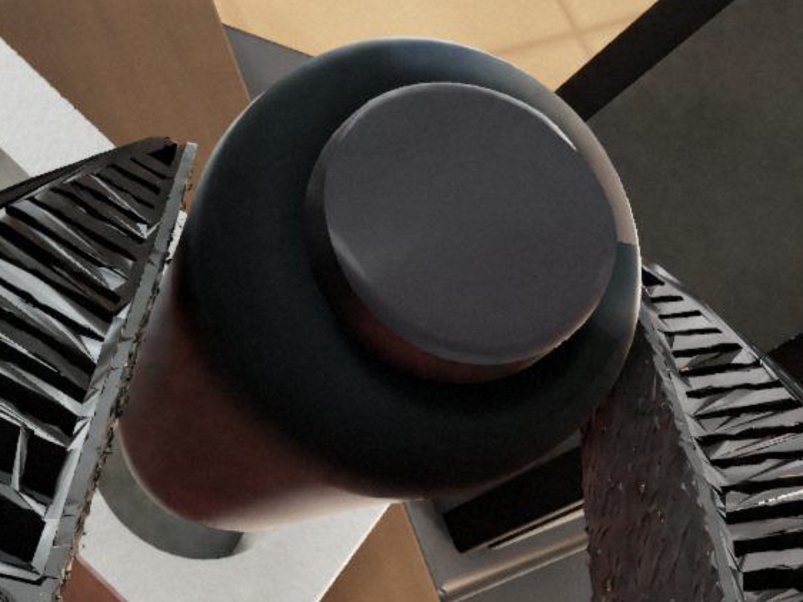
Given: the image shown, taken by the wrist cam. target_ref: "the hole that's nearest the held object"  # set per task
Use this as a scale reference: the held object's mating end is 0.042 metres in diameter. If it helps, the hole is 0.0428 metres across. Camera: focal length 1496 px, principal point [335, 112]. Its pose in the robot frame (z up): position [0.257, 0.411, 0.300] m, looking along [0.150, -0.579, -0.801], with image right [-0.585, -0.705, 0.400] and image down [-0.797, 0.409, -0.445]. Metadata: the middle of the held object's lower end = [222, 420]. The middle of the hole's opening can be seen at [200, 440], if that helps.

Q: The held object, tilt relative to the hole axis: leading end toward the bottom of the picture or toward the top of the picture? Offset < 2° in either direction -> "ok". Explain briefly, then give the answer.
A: Leading end at [222, 420]
50 mm back along its center line: [284, 368]
If it were straight, that would be at [335, 326]
The difference has a component of 47.3 px toward the bottom of the picture
At about 6.42 px/mm, that's 47.3 / 6.42 = 7.4 mm
Its rear end leans asin(7.4 / 50) = 9° that way, so its leading end points toward the top of the picture
Answer: up
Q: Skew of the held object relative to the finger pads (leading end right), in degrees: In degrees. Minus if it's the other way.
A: -4
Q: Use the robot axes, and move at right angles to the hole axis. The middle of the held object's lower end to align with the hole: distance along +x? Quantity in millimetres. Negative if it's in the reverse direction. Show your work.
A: Move right ≈ 0.3 mm, along [-0.64, -0.77, 0.00]
Move toward the bottom of the picture ≈ 0.1 mm, along [-0.77, 0.64, 0.00]
x: 0.3 × -0.64 + 0.1 × -0.77 = -0.3 mm
Answer: -0.3
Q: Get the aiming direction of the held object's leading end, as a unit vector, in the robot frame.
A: [0.02, -0.21, -0.98]
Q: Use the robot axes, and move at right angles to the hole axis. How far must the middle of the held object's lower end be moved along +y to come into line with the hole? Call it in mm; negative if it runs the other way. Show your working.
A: Move right ≈ 0.3 mm, along [-0.64, -0.77, 0.00]
Move toward the bottom of the picture ≈ 0.1 mm, along [-0.77, 0.64, 0.00]
y: 0.3 × -0.77 + 0.1 × 0.64 = -0.2 mm
Answer: -0.2
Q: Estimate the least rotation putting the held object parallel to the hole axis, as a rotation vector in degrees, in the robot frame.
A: [12, 1, 0]
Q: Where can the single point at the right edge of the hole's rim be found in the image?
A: [308, 453]
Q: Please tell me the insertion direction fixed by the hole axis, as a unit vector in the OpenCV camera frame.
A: [-0.40, 0.44, 0.80]
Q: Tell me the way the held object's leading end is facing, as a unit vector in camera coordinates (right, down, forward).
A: [-0.25, 0.34, 0.91]
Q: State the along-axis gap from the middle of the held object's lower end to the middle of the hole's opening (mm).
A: 12.7 mm
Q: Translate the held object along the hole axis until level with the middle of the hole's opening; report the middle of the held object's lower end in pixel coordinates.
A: [198, 439]
